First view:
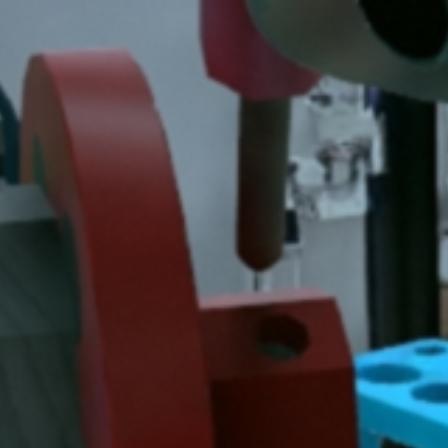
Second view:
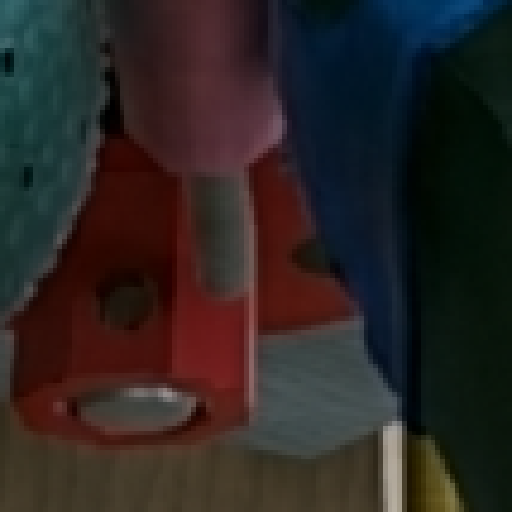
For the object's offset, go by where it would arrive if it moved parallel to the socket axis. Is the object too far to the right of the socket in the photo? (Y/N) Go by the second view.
Y

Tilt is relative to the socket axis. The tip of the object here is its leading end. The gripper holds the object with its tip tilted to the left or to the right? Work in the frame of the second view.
The tip is tilted to the left.

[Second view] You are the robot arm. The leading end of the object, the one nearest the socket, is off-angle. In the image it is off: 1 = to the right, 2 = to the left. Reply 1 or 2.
2

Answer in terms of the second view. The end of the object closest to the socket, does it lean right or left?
It leans left.

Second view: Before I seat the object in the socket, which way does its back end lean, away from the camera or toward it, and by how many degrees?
Away from the camera, by 4 degrees.

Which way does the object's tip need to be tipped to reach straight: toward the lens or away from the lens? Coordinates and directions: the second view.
Away from the lens, by 4°.
